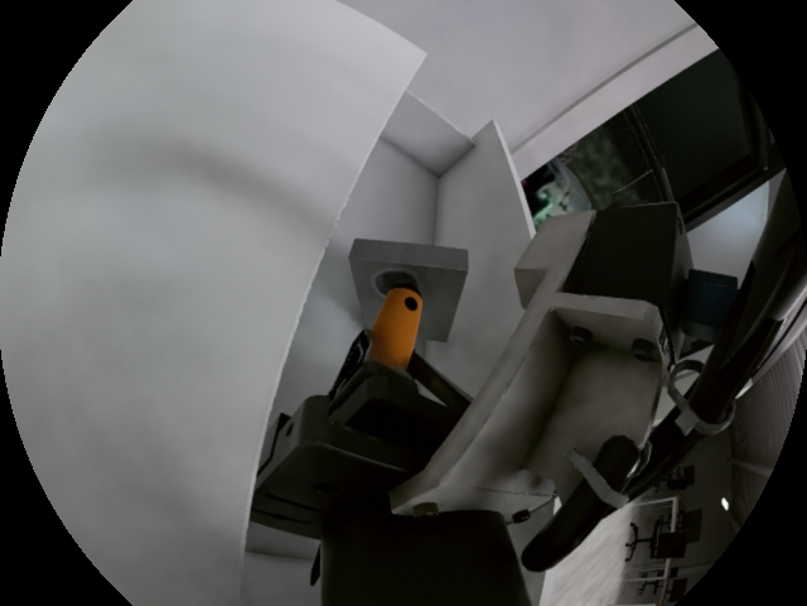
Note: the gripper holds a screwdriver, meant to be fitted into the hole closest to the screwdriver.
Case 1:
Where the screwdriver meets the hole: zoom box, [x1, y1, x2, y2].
[320, 240, 450, 370]
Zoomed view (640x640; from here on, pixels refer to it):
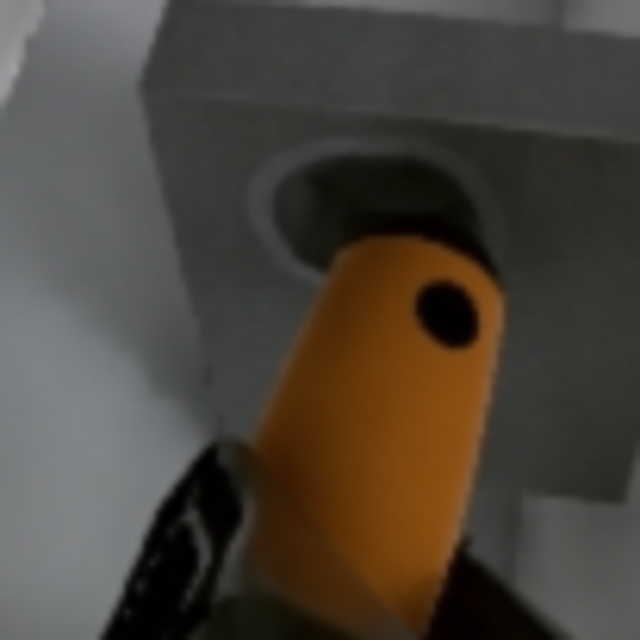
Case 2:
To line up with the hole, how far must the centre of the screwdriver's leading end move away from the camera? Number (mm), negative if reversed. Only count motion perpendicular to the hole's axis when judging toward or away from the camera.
3
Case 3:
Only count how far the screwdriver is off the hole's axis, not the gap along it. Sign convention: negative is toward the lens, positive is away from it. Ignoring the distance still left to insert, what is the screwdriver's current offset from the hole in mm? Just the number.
-3
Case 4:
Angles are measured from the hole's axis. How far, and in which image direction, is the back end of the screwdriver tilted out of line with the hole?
7° to the left
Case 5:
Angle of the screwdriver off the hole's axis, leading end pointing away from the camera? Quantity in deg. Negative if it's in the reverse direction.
2
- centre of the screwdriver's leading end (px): (429, 255)
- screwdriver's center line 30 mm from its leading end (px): (366, 450)
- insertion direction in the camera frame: [0.14, -0.83, 0.54]
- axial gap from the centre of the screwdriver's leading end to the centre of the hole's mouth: 6 mm
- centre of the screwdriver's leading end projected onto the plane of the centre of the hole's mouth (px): (435, 220)
